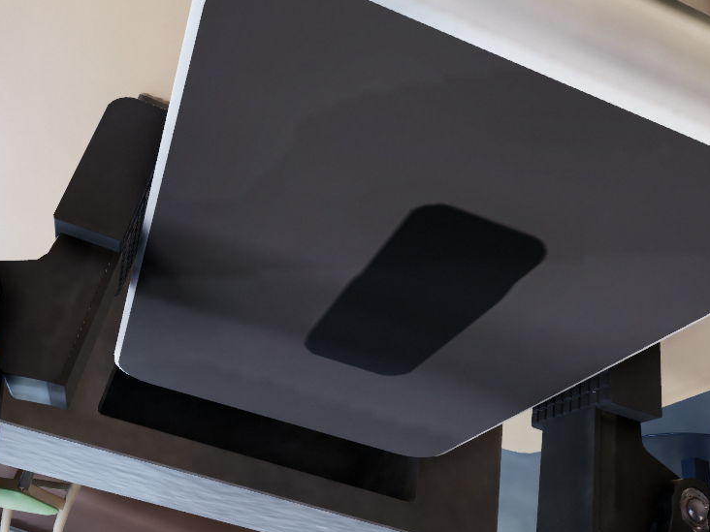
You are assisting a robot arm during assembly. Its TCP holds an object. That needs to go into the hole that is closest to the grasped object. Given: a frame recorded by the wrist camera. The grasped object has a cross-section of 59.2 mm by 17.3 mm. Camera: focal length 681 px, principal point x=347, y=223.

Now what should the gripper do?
Tilt the object's back end 3° down in the image, pivoting on its leading end. Shift the object 3.5 mm down in the image. Then guide it straight in.

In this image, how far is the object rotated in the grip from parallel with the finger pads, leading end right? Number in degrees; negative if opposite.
0
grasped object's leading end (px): x=286, y=375
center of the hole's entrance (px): x=276, y=407
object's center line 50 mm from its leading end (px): x=397, y=244
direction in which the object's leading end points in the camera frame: [-0.35, 0.51, 0.79]
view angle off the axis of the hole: 21°
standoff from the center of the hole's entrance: 9.1 mm
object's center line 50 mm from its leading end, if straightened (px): x=405, y=262
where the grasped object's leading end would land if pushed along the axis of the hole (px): x=273, y=388
